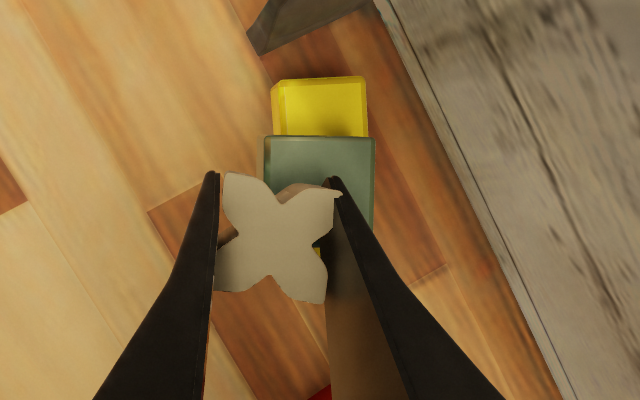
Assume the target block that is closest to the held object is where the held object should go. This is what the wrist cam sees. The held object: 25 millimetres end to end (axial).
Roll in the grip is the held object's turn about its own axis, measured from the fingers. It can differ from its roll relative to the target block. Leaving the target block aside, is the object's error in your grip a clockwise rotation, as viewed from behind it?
Yes
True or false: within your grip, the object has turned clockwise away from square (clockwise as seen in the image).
True
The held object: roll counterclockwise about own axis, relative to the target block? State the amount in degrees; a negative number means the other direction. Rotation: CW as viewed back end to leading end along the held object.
-9.3
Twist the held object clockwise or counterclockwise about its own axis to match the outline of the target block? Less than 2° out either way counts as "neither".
counterclockwise
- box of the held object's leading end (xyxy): [208, 169, 323, 281]
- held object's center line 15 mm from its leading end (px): [271, 233]
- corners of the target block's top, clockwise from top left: [264, 135], [377, 137], [374, 247], [263, 249]
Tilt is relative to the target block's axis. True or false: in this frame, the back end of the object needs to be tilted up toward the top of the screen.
False
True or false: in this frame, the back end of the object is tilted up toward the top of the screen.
True
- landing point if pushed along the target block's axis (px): [265, 223]
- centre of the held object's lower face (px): [266, 226]
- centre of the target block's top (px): [320, 193]
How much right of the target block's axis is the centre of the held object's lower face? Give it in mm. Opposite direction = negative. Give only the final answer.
-14.6
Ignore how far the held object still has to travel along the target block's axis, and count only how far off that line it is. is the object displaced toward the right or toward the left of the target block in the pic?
toward the left
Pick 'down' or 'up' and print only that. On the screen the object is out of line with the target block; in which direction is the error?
down
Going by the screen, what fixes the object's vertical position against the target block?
Bring it higher
